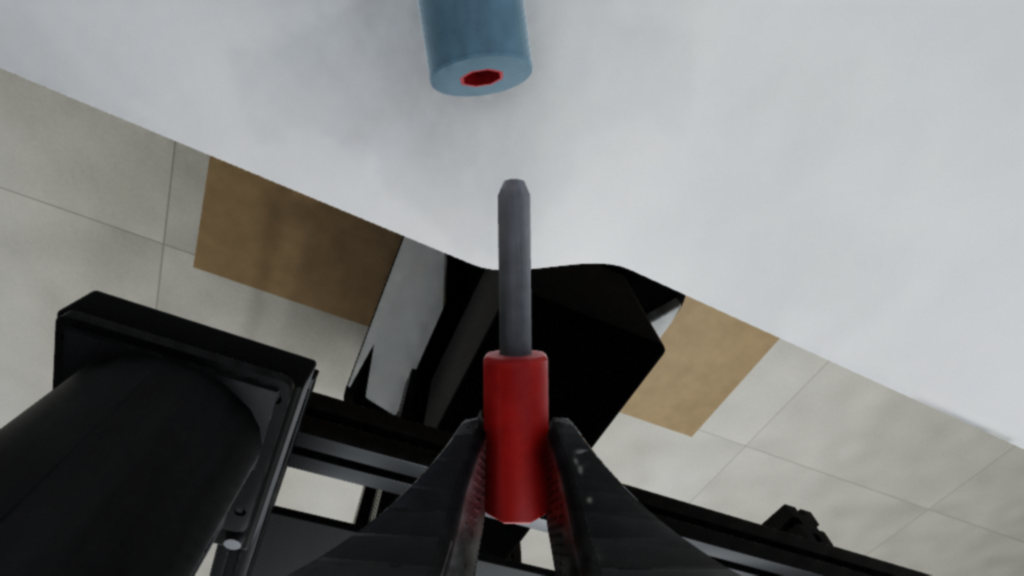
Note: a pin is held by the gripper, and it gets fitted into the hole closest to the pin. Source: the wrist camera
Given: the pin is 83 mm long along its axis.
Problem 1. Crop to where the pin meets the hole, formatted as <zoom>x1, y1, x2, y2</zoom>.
<zoom>360, 0, 730, 370</zoom>
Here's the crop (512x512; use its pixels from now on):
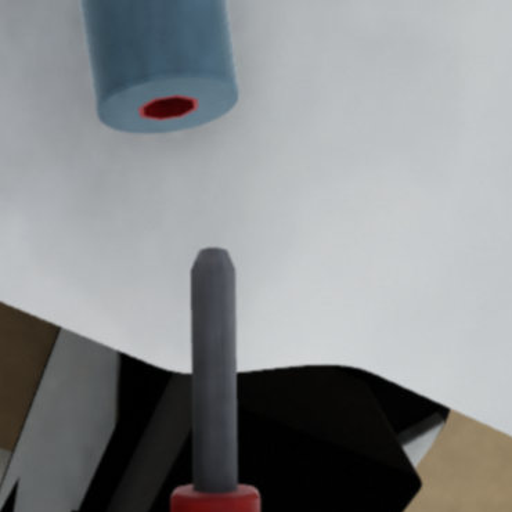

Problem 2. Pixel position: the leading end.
x=213, y=250

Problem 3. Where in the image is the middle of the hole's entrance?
x=168, y=108

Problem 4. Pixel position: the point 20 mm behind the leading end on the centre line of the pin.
x=214, y=361

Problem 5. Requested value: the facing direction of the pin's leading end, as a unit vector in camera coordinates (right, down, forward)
[-0.01, -1.00, -0.03]

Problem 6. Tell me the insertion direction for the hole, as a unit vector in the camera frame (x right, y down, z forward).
[-0.14, -0.98, -0.10]

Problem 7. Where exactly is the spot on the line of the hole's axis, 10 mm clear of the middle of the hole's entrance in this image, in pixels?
x=177, y=166

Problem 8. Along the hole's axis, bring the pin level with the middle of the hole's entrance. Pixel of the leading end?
x=192, y=104

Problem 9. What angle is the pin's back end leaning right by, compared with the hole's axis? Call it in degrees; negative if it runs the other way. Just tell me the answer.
-8

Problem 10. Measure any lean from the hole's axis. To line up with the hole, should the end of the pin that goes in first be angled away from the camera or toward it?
toward

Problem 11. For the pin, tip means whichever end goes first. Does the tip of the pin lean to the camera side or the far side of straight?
It leans to the far side, by 4°.
